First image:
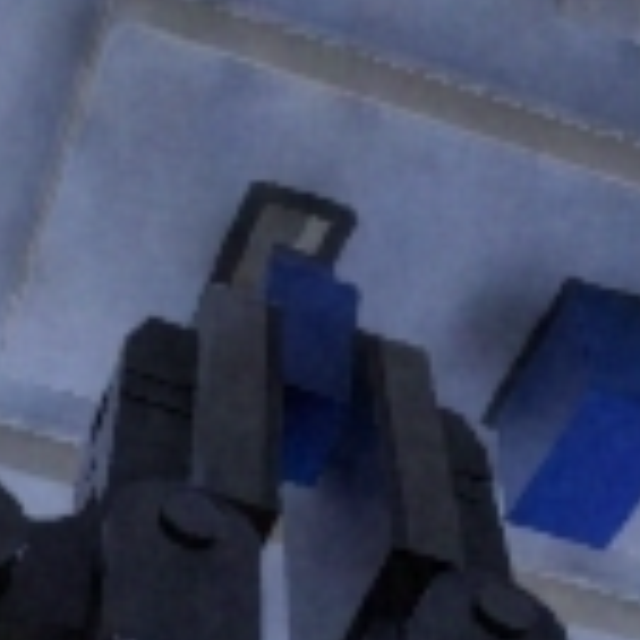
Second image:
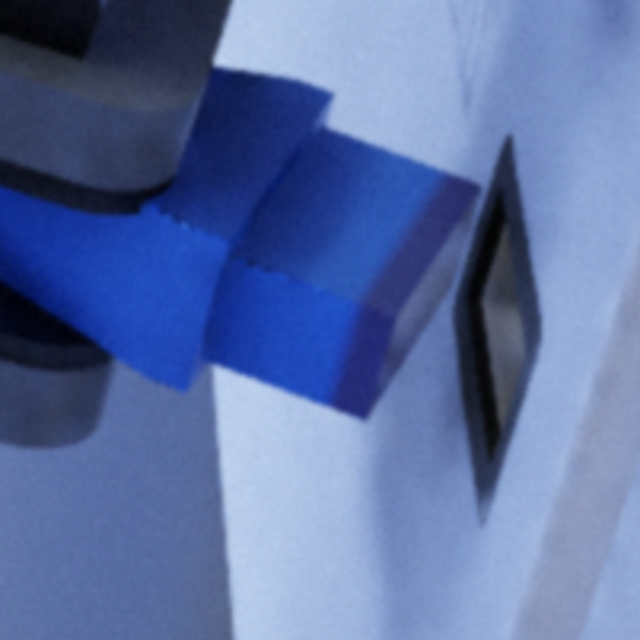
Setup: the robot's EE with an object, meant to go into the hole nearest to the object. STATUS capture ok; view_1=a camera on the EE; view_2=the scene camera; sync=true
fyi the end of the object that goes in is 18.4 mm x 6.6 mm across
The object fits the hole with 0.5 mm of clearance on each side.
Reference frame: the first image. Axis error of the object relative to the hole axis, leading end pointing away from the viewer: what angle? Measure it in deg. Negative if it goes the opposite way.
+18.7

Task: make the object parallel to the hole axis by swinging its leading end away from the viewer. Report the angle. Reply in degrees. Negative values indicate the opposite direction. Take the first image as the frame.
-18.7

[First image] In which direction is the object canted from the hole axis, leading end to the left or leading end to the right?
left

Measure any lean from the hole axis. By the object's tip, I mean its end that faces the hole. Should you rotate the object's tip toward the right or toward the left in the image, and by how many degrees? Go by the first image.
Toward the right, 4.7°

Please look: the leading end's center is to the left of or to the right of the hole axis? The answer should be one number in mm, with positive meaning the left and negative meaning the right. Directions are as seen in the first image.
-1.0

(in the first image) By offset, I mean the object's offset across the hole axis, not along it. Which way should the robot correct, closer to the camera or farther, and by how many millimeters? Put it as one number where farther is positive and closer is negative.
-2.8 mm
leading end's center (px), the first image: (274, 327)
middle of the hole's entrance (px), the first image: (268, 278)
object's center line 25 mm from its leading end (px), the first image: (287, 428)
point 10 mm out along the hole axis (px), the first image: (263, 340)
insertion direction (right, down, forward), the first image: [0.08, -0.72, 0.69]
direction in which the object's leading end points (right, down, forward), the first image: [-0.02, -0.46, 0.89]
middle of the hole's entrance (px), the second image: (495, 323)
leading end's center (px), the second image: (425, 301)
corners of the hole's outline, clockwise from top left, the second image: (500, 180), (526, 353), (489, 470), (465, 295)
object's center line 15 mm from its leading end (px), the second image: (171, 207)
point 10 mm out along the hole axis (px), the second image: (320, 287)
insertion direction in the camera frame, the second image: [0.97, 0.20, 0.15]
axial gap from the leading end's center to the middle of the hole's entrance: 4.6 mm
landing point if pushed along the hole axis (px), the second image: (506, 318)
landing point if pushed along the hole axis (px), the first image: (276, 299)

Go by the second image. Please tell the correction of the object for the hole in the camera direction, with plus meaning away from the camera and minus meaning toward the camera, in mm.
+3.0 mm

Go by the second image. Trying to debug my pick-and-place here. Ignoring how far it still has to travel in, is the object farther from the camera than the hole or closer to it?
Closer

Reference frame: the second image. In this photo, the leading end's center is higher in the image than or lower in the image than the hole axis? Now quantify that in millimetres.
higher, 0.4 mm
